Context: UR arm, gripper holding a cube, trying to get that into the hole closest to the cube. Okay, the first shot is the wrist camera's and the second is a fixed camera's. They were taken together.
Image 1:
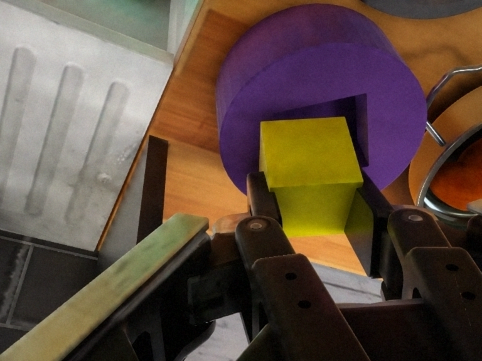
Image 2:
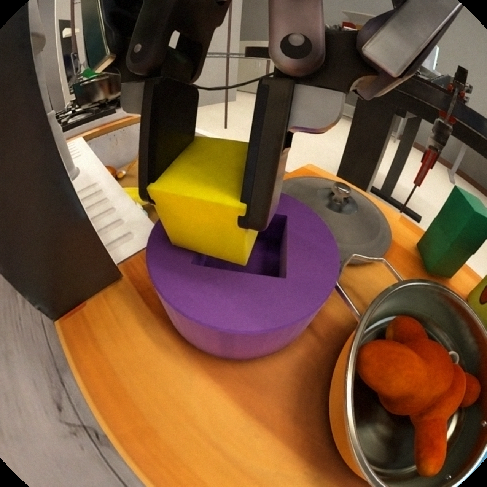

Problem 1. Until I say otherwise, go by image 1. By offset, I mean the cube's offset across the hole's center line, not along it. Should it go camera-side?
No.
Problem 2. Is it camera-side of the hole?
Yes.
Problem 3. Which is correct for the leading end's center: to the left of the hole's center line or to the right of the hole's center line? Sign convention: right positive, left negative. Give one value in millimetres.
-9.1
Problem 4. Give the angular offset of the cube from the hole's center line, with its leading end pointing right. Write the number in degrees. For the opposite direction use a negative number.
4
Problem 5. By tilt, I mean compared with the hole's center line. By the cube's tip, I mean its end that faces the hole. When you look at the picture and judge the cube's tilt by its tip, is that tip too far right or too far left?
The tip is too far right.
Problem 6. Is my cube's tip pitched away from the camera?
No.
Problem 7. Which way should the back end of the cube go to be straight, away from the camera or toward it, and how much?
Toward the camera, 10 degrees.
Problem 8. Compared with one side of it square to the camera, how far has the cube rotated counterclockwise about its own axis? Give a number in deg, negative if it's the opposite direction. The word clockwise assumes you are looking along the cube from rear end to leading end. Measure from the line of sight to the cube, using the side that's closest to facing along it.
-12
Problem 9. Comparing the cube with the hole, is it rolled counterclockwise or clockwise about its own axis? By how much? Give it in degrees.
10° clockwise
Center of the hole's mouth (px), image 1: [323, 141]
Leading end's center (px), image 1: [299, 148]
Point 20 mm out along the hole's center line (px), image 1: [335, 176]
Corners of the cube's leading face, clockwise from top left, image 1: [260, 121], [345, 116], [332, 171], [258, 176]
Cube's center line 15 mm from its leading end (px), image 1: [305, 180]
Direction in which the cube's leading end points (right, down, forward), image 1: [-0.07, -0.78, 0.62]
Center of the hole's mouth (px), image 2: [244, 236]
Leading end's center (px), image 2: [221, 223]
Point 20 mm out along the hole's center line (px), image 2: [248, 193]
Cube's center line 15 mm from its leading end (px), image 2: [217, 195]
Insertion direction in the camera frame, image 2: [-0.06, 0.68, 0.73]
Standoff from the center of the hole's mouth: 3.4 mm
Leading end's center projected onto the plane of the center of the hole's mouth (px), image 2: [221, 229]
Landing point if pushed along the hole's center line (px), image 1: [297, 142]
